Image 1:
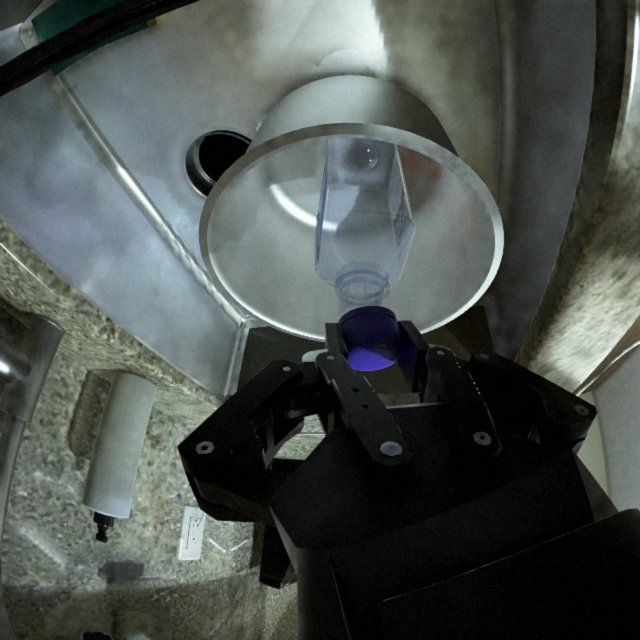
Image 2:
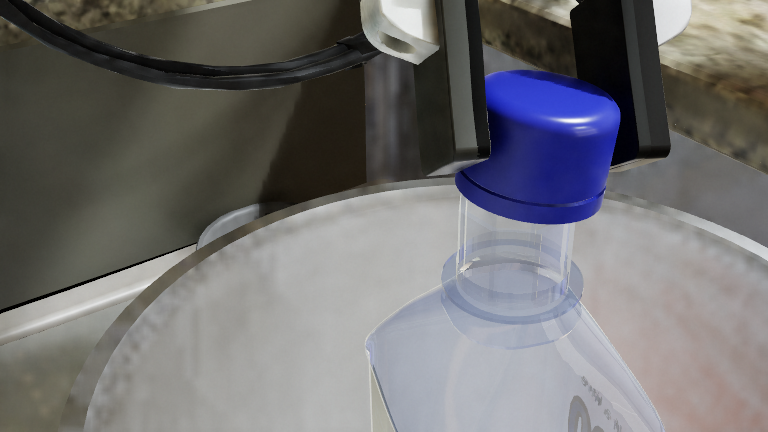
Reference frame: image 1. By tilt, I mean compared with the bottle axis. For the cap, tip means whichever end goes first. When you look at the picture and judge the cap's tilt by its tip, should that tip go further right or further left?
The tip should go further right.
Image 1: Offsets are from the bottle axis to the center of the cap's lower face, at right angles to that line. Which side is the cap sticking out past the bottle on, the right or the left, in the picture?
right
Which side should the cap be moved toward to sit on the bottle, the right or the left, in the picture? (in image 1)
left
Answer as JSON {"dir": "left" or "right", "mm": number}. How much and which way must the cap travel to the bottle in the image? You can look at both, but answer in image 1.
{"dir": "left", "mm": 3}
